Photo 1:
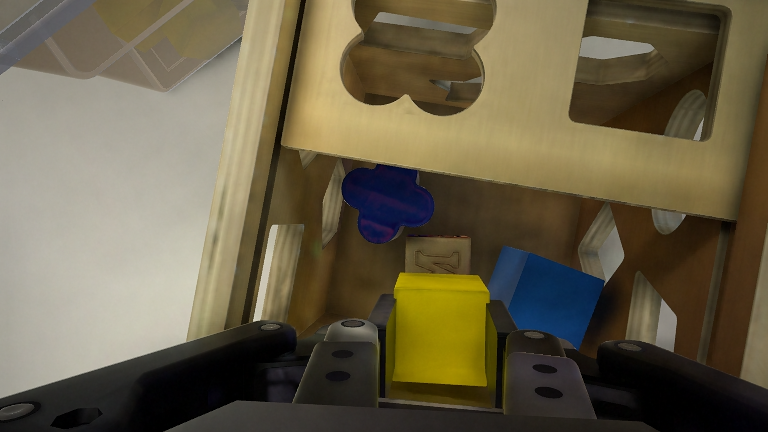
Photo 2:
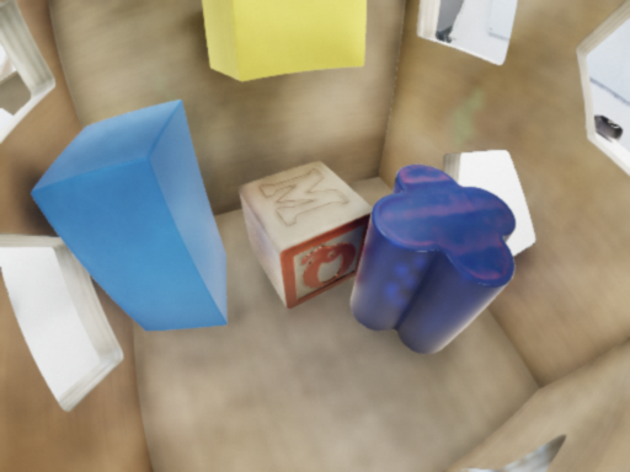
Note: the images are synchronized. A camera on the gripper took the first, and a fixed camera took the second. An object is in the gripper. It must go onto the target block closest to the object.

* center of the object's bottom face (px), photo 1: (437, 312)
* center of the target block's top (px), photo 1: (437, 269)
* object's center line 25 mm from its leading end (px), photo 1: (439, 332)
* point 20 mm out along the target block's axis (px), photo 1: (438, 274)
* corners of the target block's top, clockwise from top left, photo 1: (405, 235), (471, 237), (470, 304), (404, 302)
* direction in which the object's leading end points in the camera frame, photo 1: [0.10, -0.04, 0.99]
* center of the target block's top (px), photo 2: (303, 196)
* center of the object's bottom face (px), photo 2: (280, 63)
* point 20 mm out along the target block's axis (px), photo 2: (303, 132)
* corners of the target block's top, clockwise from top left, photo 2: (236, 184), (320, 158), (378, 210), (279, 253)
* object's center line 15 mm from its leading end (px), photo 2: (277, 7)
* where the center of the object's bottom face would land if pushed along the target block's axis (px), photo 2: (285, 173)
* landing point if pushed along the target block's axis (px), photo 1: (436, 297)
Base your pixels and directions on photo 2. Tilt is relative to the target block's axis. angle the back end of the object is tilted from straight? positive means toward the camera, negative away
-3°
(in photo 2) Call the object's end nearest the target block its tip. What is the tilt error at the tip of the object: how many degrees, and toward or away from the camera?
3° toward the camera
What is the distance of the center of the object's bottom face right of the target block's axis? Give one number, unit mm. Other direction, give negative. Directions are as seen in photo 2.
-5
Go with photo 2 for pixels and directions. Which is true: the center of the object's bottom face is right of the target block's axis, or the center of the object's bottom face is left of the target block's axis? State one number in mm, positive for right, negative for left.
-5
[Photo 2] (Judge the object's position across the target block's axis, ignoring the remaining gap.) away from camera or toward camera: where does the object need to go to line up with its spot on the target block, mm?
toward camera, 12 mm
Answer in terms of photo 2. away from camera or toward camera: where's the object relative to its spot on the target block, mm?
away from camera, 12 mm
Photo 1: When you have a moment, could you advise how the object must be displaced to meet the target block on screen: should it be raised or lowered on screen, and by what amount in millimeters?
Raised, 13 mm
